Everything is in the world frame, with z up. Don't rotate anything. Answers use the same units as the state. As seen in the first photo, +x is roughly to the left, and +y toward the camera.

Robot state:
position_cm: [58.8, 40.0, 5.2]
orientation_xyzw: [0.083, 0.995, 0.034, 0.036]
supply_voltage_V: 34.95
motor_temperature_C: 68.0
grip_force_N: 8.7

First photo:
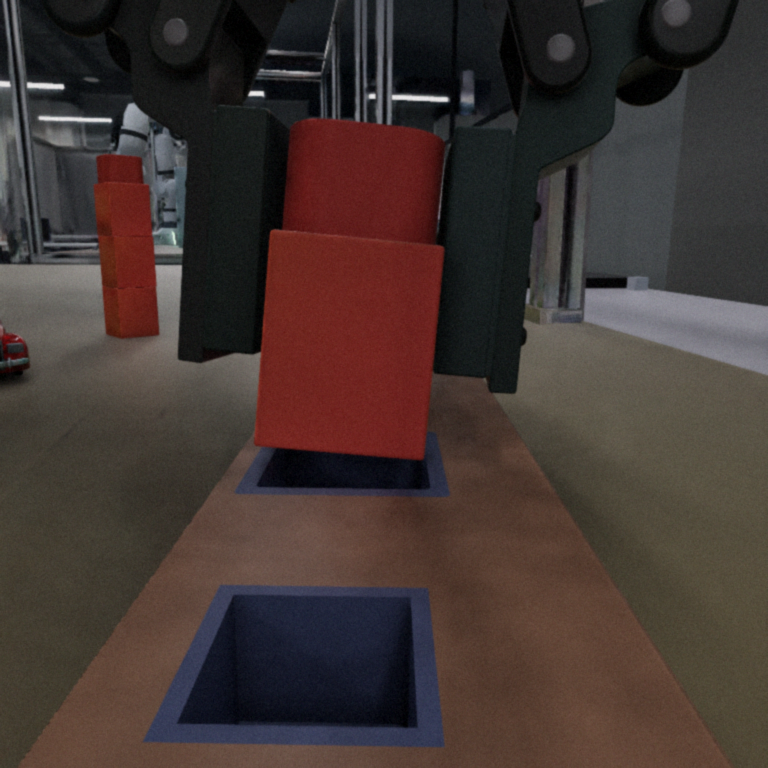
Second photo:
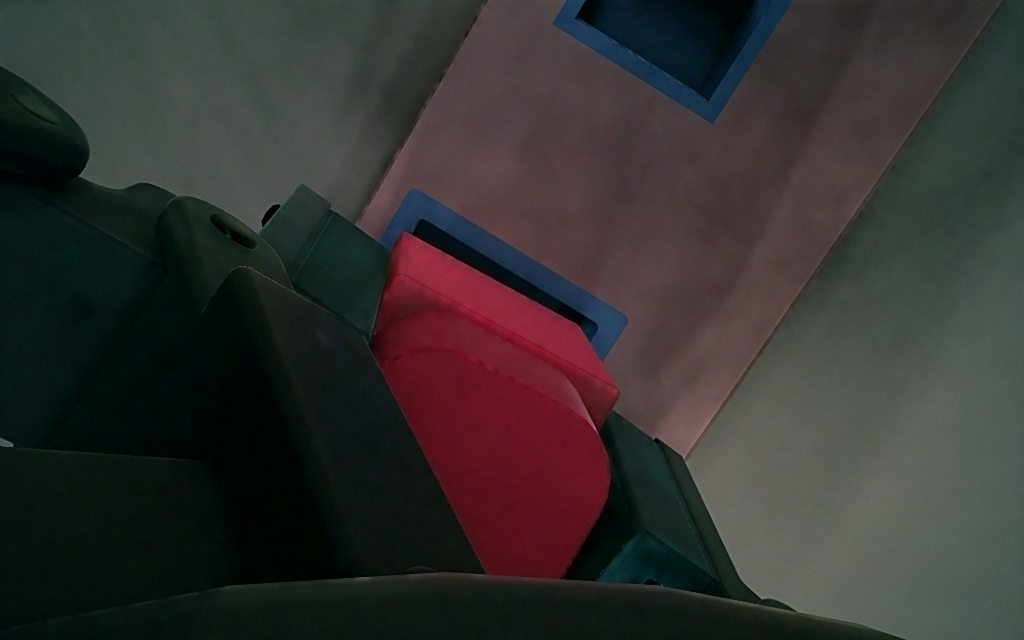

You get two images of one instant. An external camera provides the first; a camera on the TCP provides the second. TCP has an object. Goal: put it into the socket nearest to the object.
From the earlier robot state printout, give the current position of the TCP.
[58.8, 40.0, 5.2]
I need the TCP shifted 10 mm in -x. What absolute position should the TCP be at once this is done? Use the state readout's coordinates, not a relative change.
[57.8, 40.0, 5.2]
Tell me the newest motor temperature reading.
68.0 C
